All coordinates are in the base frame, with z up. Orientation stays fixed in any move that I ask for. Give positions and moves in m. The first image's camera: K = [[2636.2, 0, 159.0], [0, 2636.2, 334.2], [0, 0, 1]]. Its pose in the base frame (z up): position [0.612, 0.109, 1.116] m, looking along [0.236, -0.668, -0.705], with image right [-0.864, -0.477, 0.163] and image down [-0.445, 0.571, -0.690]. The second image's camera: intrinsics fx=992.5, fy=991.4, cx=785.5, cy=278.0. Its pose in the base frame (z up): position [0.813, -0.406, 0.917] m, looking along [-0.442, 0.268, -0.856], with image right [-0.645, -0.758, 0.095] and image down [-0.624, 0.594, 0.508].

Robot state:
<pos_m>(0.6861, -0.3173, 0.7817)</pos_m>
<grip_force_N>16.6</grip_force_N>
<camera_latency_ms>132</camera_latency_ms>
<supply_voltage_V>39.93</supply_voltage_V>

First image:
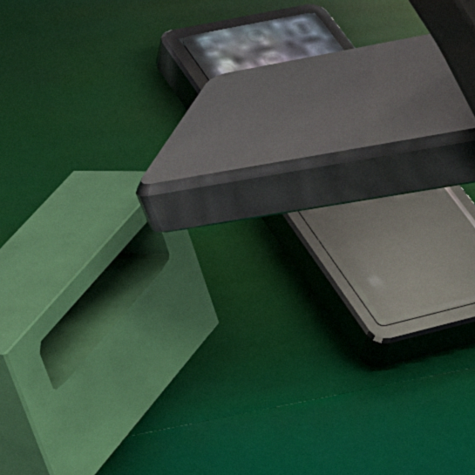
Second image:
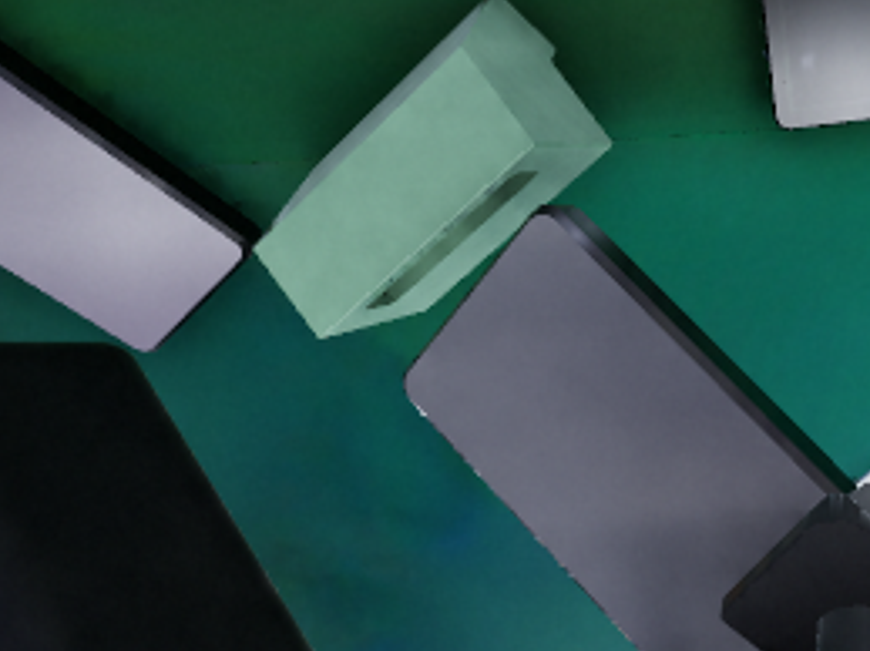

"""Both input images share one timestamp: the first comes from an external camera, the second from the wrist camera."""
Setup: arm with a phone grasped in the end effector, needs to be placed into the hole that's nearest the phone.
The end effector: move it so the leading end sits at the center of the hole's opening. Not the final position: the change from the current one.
(0.0032, 0.0152, -0.0361)

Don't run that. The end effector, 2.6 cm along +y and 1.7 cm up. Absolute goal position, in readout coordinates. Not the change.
(0.6861, -0.2913, 0.7987)
